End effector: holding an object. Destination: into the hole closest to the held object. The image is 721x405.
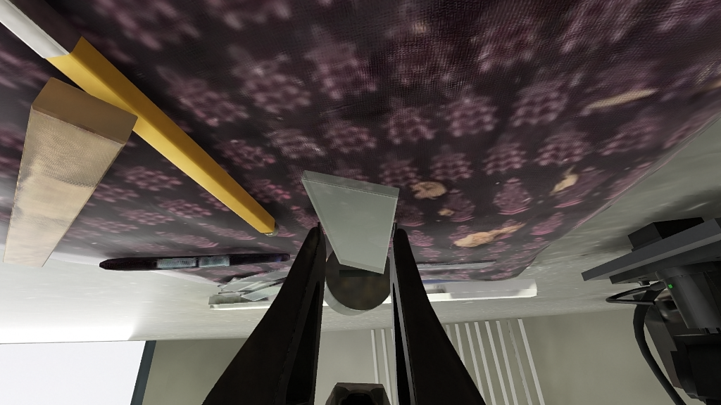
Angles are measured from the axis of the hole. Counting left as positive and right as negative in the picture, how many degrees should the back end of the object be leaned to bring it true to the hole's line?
-15°
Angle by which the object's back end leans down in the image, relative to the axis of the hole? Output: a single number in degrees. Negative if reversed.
+2
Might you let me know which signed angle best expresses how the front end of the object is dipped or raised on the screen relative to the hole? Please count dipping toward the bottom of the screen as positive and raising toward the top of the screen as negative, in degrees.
-2°
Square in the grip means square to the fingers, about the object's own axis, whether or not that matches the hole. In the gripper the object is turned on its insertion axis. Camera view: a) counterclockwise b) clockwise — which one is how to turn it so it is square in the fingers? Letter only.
a
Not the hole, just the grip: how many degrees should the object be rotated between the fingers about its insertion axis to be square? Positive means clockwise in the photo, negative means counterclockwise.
-13°
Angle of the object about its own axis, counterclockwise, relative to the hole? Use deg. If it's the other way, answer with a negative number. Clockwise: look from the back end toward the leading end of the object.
-17
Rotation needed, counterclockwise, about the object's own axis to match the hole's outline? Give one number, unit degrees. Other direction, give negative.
+17
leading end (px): (362, 266)
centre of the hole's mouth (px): (360, 273)
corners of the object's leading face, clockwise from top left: (341, 258), (384, 268), (383, 274), (339, 263)
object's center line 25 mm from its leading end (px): (360, 256)
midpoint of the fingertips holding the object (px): (357, 234)
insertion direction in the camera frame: [-0.22, 0.44, 0.87]
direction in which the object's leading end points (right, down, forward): [0.04, 0.42, 0.91]
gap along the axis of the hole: 20 mm
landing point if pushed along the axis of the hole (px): (355, 273)
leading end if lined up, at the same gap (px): (367, 265)
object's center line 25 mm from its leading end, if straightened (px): (372, 254)
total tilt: 15 degrees
